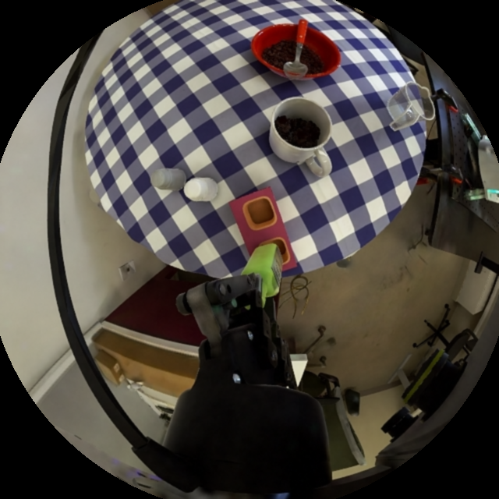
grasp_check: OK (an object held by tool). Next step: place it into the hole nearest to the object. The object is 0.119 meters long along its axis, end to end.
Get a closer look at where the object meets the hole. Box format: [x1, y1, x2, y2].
[220, 220, 320, 320]
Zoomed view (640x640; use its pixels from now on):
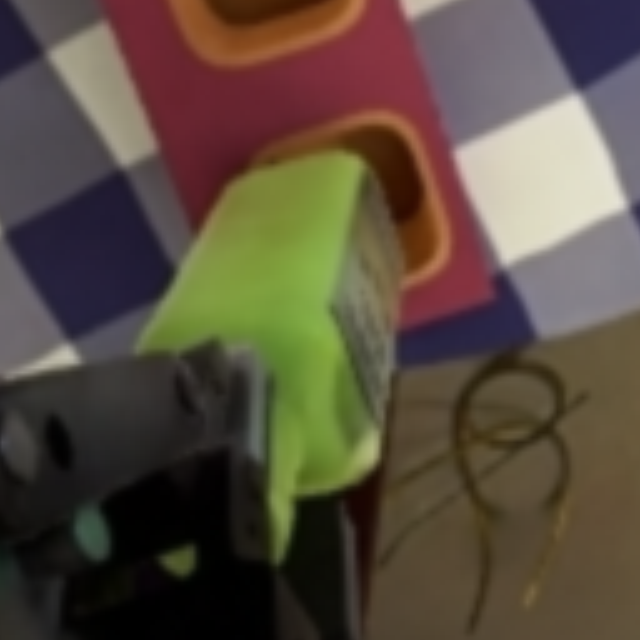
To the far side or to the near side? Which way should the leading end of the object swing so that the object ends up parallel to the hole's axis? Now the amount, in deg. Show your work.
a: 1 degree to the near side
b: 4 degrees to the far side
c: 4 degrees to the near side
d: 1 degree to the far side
Leading end at (313, 234)
50 mm back along its center line: (280, 335)
If it were straight, that would be at (315, 320)
The difference has a component of 14.2 px to the far side
At about 4.55 px/mm, that's 14.2 / 4.55 = 3.1 mm
Its tail end leans asin(3.1 / 50) = 4° that way, so its leading end points to the near side
=> b
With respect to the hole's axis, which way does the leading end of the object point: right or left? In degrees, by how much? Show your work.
Leading end at (313, 234)
50 mm back along its center line: (280, 335)
If it were straight, that would be at (315, 320)
The difference has a component of 35.9 px left
At about 5.01 px/mm, that's 35.9 / 5.01 = 7.2 mm
Its tail end leans asin(7.2 / 50) = 8° that way, so its leading end points right
=> 8 degrees right
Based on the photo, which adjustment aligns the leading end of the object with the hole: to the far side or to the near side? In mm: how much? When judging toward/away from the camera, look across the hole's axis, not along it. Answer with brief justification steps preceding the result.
Leading end at (313, 234), hole at (349, 213)
Gap along the axis ≈ 11.2 mm
Pushed straight in, it lands at (313, 219)
Its miss has a component of 3.3 px to the far side
Scale that way ≈ 3.82 px/mm
Offset = 3.3 / 3.82 = 0.9 mm
=> 0.9 mm to the near side
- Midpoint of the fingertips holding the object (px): (246, 453)
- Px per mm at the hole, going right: 4.0
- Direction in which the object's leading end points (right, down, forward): [0.23, -0.37, 0.90]
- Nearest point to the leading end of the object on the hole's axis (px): (351, 228)
